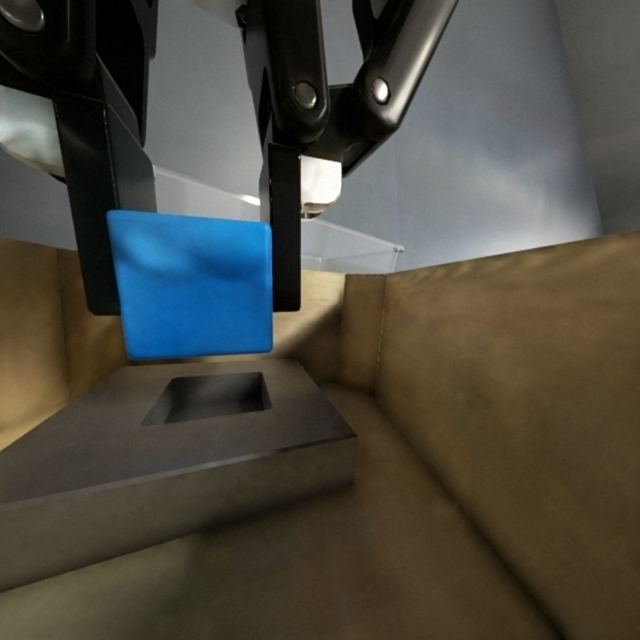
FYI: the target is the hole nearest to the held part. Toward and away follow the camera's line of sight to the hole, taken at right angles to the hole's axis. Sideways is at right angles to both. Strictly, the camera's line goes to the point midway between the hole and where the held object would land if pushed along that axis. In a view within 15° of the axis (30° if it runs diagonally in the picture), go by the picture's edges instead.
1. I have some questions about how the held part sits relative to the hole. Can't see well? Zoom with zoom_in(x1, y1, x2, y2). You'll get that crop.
zoom_in(30, 180, 370, 520)
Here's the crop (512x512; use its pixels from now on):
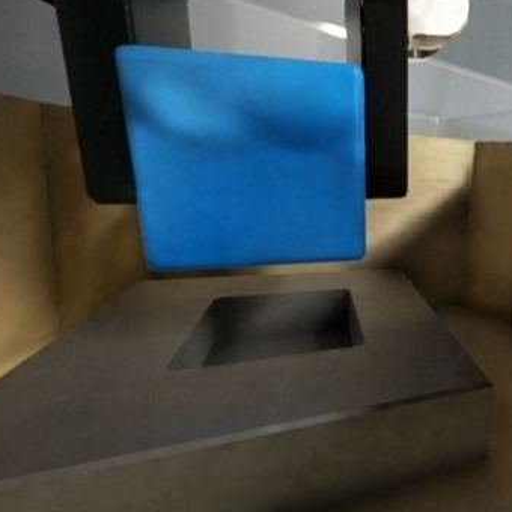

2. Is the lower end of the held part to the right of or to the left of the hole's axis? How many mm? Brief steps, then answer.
Leading end at (283, 241), hole at (282, 318)
Gap along the axis ≈ 17.6 mm
Pushed straight in, it lands at (283, 330)
Its miss has a component of 1.1 px to the right
Scale that way ≈ 5.58 px/mm
Offset = 1.1 / 5.58 = 0.2 mm
Answer: Right, 0.2 mm

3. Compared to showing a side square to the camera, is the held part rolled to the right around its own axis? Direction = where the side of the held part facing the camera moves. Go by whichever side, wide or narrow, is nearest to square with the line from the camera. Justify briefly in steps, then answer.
Across its leading end, its midline runs from (193, 245) to (364, 238)
Square to the camera, that would run from (186, 250) to (362, 234)
So it's rolled about 12° to the left
Answer: No

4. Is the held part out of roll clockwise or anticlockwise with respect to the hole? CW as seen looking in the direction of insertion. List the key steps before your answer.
Across its leading end, its midline runs from (193, 245) to (364, 238)
Matched to the hole, that would run from (188, 248) to (363, 236)
So it's rolled about 7° clockwise
Answer: Clockwise

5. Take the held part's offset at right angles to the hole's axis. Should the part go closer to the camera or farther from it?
Farther

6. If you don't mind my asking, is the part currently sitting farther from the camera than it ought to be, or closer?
closer

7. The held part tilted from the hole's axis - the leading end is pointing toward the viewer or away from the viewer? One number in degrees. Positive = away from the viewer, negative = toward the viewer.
2

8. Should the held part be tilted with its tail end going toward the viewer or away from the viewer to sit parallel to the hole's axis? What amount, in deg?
Away, 2°

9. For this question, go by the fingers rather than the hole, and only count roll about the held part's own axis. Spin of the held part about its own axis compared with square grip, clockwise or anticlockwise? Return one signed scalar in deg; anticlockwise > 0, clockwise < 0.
-7

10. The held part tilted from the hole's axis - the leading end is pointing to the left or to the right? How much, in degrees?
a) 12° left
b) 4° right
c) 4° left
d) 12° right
b
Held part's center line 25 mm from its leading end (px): (274, 101)
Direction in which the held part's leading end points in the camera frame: [-0.03, 0.98, 0.19]
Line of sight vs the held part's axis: 75°
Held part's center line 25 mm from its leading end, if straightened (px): (285, 103)
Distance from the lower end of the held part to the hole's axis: 5.3 mm
